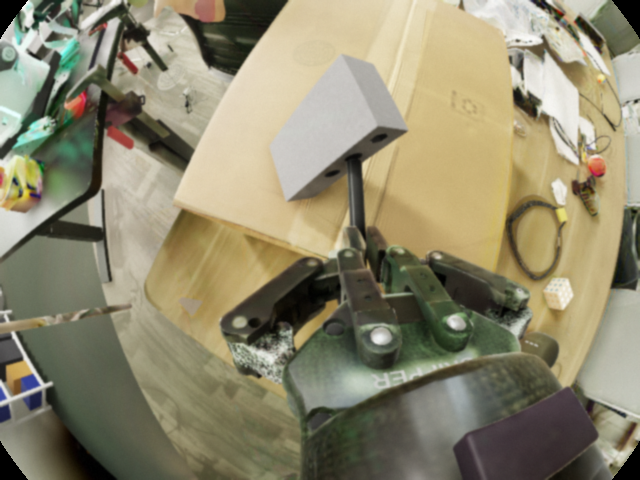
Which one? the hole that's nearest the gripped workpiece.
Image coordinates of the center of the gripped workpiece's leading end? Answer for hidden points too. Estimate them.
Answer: x=353, y=160

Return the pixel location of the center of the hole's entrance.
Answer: x=353, y=157

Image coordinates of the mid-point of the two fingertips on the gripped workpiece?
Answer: x=358, y=239

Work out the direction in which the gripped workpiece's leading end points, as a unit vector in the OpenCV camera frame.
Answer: [-0.04, -1.00, 0.00]

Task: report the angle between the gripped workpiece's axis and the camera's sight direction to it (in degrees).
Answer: 73

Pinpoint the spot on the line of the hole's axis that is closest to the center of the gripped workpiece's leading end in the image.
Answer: x=354, y=158

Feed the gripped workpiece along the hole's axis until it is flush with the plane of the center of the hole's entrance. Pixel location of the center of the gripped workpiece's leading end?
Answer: x=353, y=158

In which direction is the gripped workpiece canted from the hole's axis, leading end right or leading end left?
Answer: right

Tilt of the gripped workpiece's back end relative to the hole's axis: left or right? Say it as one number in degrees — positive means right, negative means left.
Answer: -16

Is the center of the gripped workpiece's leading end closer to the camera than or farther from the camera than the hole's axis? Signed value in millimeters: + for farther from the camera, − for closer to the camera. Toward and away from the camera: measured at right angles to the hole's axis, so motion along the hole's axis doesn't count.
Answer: 2.1
